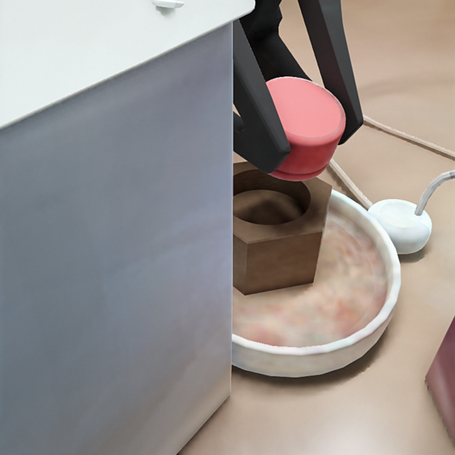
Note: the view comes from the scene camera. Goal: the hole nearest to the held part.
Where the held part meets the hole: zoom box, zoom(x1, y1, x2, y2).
zoom(185, 50, 455, 320)
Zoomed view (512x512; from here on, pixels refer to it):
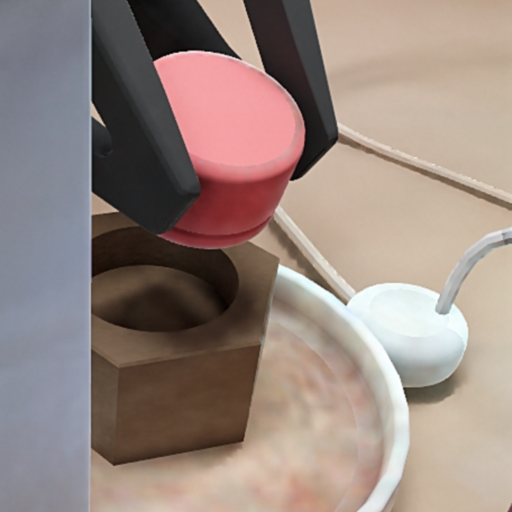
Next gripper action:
Swing the held part's top 12° left and 13° farther from the camera, pivoting on its lower end. Move the held part 5.8 mm left and 3.4 mm farther from the camera. Then slide it straight in.
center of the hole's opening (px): [152, 275]
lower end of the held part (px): [191, 181]
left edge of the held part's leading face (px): [106, 162]
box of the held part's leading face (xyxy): [106, 119, 275, 250]
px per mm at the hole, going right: 4.9
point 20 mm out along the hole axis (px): [159, 192]
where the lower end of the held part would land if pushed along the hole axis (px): [180, 288]
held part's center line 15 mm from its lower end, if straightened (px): [198, 107]
